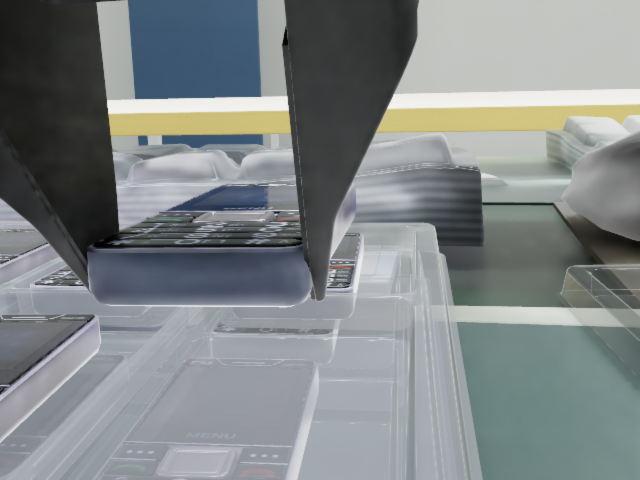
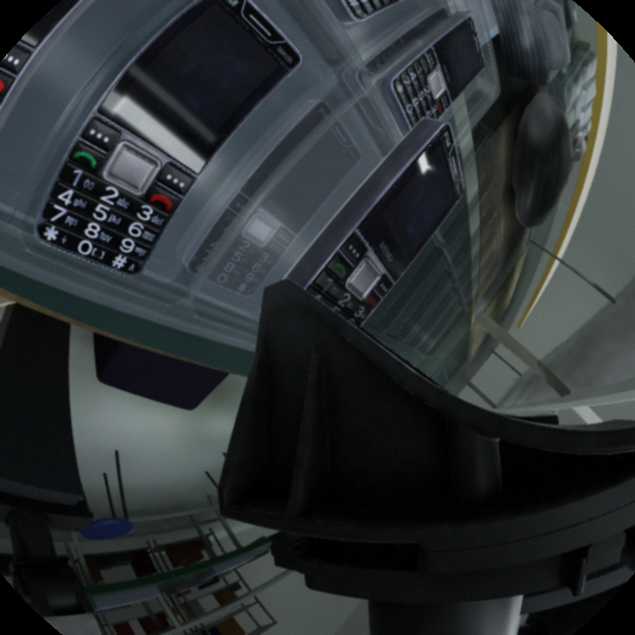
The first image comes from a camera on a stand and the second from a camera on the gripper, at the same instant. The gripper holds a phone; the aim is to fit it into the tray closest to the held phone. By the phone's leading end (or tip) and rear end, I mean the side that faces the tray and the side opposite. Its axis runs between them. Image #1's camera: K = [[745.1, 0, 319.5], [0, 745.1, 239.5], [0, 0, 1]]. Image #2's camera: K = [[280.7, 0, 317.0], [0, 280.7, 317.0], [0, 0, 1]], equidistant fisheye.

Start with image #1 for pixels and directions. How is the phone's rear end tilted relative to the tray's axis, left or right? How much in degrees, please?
0°

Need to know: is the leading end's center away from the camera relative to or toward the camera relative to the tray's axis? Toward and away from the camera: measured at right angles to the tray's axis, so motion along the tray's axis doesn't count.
Away

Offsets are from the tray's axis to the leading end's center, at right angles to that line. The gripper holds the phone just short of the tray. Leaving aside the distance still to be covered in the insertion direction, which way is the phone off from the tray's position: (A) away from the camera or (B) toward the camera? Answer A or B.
A

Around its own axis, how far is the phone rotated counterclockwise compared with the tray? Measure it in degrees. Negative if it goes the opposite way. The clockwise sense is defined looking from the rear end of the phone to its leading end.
-1

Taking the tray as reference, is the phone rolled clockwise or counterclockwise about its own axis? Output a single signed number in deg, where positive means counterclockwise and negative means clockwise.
-1

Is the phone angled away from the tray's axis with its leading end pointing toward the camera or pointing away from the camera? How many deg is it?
Toward, 1°

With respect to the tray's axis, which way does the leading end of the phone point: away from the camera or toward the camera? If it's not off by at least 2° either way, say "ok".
ok
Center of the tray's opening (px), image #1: [274, 365]
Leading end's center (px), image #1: [253, 254]
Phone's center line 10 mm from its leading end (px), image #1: [251, 221]
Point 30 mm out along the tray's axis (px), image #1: [270, 264]
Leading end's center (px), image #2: [368, 232]
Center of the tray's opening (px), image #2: [322, 231]
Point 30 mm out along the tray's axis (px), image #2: [359, 256]
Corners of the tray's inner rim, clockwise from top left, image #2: [370, 90], [415, 187], [286, 345], [185, 310]
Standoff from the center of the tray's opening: 30.3 mm
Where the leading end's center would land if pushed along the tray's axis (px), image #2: [327, 209]
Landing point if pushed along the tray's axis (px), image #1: [257, 351]

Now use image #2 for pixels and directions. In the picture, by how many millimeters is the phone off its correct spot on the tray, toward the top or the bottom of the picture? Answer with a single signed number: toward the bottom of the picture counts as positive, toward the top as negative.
-11.9 mm
